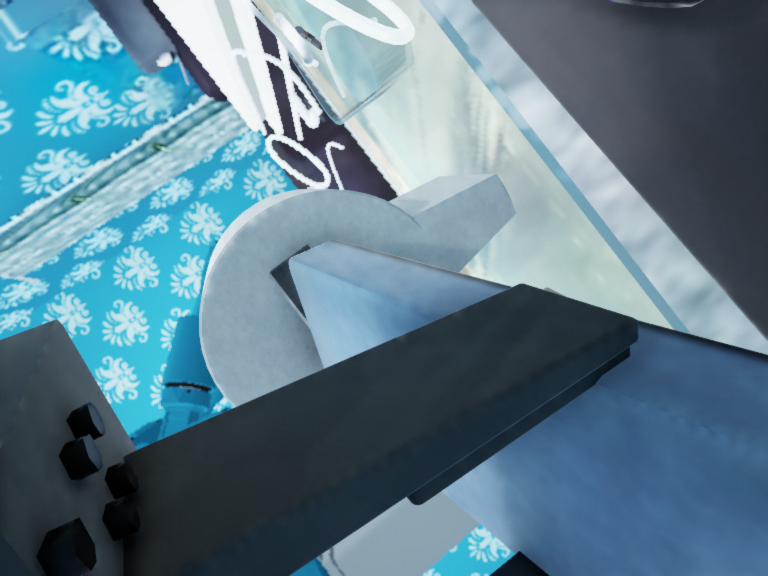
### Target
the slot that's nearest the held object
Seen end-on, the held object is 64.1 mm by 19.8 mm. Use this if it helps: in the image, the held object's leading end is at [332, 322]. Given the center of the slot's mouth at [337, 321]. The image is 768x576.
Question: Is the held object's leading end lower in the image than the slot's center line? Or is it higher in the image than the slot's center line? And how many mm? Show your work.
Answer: Leading end at [332, 322], slot at [337, 321]
Gap along the axis ≈ 6.5 mm
Pushed straight in, it lands at [328, 318]
Its miss has a component of 4.4 px up in the image
Scale that way ≈ 2.39 px/mm
Offset = 4.4 / 2.39 = 1.8 mm
Answer: Higher, 1.8 mm

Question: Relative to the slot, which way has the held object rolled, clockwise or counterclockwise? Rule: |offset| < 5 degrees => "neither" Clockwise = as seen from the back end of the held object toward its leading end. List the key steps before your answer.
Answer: Across its leading end, its midline runs from [310, 333] to [353, 311]
Matched to the slot, that would run from [313, 339] to [350, 306]
So it's rolled about 16° clockwise
Answer: Clockwise

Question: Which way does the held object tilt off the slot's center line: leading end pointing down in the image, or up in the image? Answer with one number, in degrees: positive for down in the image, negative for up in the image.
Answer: -2

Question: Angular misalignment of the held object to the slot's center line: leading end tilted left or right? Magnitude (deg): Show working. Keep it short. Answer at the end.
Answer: Leading end at [332, 322]
50 mm back along its center line: [411, 368]
If it were straight, that would be at [370, 370]
The difference has a component of 42.9 px right
At about 3.25 px/mm, that's 42.9 / 3.25 = 13.2 mm
Its back end leans asin(13.2 / 50) = 15° that way, so its leading end points left
Answer: Left, 15 degrees
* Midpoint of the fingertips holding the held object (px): [584, 459]
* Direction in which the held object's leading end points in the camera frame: [-0.56, -0.21, 0.80]
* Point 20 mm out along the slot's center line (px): [350, 336]
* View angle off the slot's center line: 21 degrees
